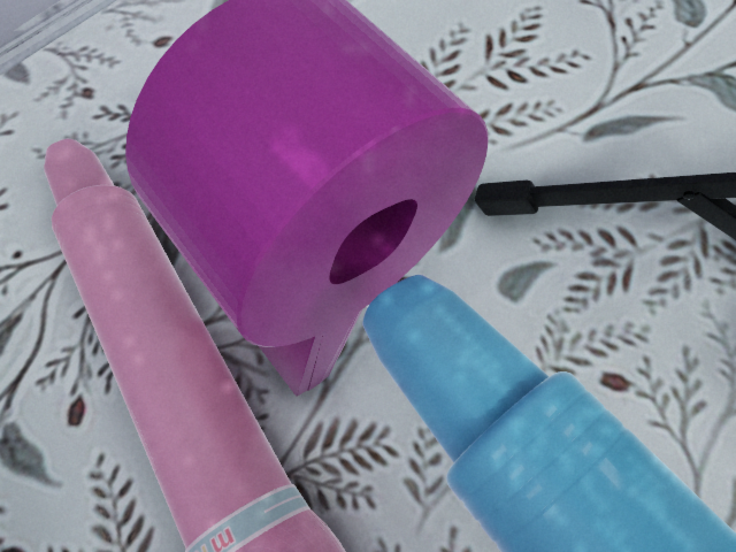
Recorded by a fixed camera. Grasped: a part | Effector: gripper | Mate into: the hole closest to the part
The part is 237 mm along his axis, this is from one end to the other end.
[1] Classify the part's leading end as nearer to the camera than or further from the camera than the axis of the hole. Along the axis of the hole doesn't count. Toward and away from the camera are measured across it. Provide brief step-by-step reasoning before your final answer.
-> Leading end at [391, 299], hole at [373, 243]
Gap along the axis ≈ 15.2 mm
Pushed straight in, it lands at [349, 252]
Its miss has a component of 9.4 px nearer to the camera
Scale that way ≈ 1.58 px/mm
Offset = 9.4 / 1.58 = 5.9 mm
=> nearer

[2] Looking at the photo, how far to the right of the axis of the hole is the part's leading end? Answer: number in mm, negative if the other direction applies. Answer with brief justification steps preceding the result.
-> Leading end at [391, 299], hole at [373, 243]
Gap along the axis ≈ 15.2 mm
Pushed straight in, it lands at [349, 252]
Its miss has a component of 24.1 px to the left
Scale that way ≈ 4.19 px/mm
Offset = 24.1 / 4.19 = 5.8 mm
=> -5.8

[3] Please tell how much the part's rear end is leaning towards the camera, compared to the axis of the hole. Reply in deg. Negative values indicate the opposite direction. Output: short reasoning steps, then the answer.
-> If it were straight, the part would be seen about 74° from end-on
It's seen about 70° from end-on
Its rear end leans 74 - 70 = 4° nearer to the camera, so its leading end points further from the camera
=> 4

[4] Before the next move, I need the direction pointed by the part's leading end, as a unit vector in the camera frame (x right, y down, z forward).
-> [-0.61, -0.68, 0.41]
